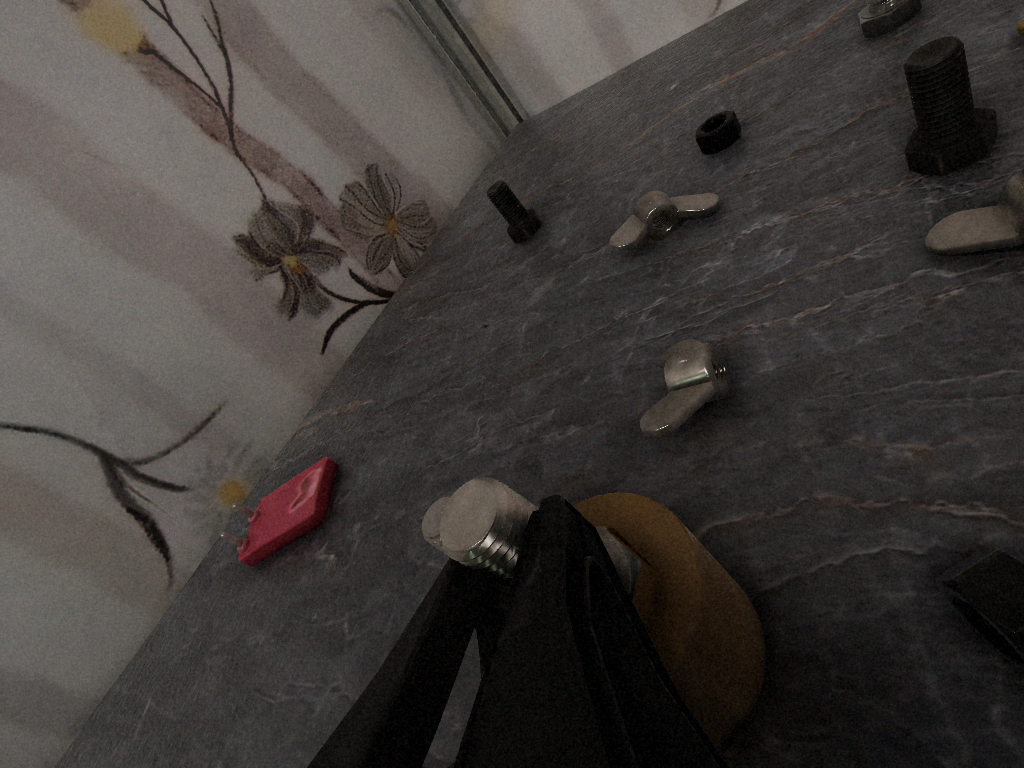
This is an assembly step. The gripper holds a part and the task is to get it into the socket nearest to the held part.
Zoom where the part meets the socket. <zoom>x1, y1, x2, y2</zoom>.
<zoom>330, 350, 740, 760</zoom>
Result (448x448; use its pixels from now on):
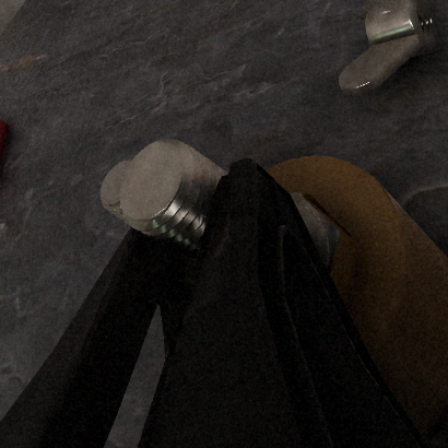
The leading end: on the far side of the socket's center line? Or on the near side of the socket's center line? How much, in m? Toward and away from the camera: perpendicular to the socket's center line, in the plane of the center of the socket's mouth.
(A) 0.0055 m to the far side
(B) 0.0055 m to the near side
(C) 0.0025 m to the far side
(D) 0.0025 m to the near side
B
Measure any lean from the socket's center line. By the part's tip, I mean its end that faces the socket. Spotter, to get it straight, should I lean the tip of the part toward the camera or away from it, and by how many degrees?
Toward the camera, 4°
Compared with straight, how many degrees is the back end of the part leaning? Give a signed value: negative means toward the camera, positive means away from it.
-4°
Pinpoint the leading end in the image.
(302, 270)
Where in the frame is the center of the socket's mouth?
(288, 259)
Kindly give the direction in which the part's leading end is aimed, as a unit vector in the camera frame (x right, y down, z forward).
[0.60, 0.53, 0.60]
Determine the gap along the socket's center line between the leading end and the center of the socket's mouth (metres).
0.0013
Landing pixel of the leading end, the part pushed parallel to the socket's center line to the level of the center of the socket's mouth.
(305, 272)
